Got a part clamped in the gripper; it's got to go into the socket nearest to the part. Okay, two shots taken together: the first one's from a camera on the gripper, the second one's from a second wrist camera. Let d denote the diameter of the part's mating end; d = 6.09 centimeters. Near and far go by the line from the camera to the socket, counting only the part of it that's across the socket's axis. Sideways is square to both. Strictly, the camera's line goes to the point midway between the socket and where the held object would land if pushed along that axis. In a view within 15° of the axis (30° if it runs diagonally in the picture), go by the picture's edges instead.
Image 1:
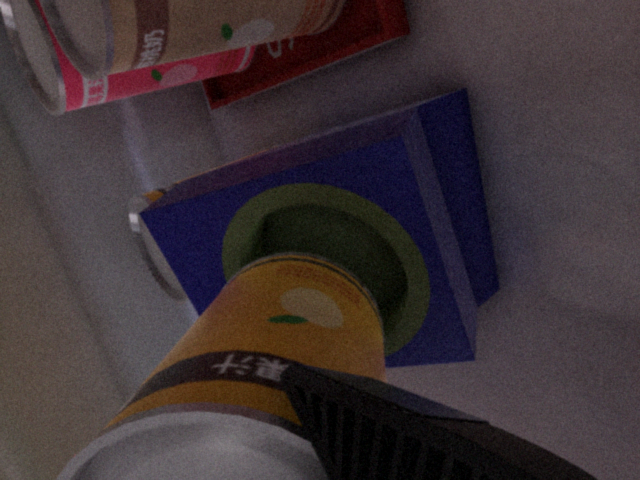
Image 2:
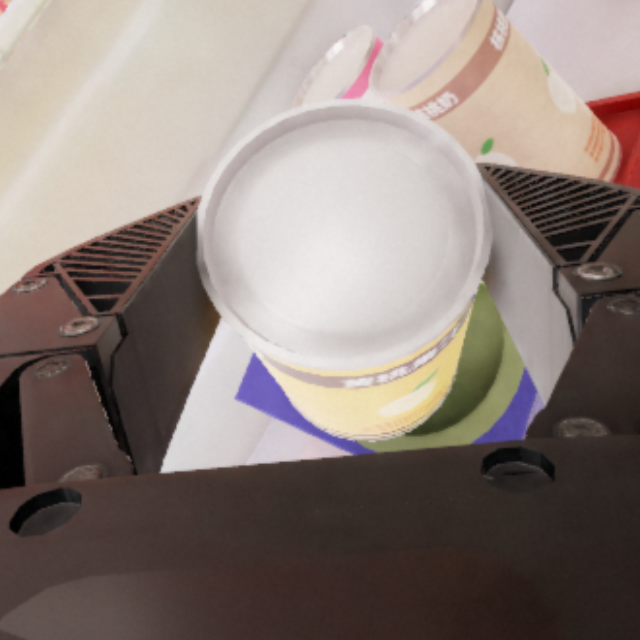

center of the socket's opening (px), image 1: (320, 282)
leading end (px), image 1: (296, 336)
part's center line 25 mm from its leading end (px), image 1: (284, 371)
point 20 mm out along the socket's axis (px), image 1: (302, 316)
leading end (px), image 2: (366, 346)
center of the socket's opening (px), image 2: (411, 341)
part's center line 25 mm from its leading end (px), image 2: (361, 323)
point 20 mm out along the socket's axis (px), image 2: (390, 329)
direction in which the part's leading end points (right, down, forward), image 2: [0.11, 0.41, 0.91]
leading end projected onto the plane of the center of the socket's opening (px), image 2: (388, 357)
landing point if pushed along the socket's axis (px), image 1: (313, 302)
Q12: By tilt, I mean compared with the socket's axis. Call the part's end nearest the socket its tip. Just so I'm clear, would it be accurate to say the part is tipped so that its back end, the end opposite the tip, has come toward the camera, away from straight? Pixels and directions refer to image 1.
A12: Yes
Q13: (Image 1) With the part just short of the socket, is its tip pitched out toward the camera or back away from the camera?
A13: Back away from the camera
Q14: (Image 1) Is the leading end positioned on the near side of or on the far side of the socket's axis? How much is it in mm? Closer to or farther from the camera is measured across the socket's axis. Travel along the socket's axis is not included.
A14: 10 mm to the far side
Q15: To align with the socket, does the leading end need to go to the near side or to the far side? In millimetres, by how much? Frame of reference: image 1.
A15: 10 mm to the near side
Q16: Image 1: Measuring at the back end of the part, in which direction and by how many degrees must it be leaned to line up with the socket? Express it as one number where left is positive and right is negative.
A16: +3.9°
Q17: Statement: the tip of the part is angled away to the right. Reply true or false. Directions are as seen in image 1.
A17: false
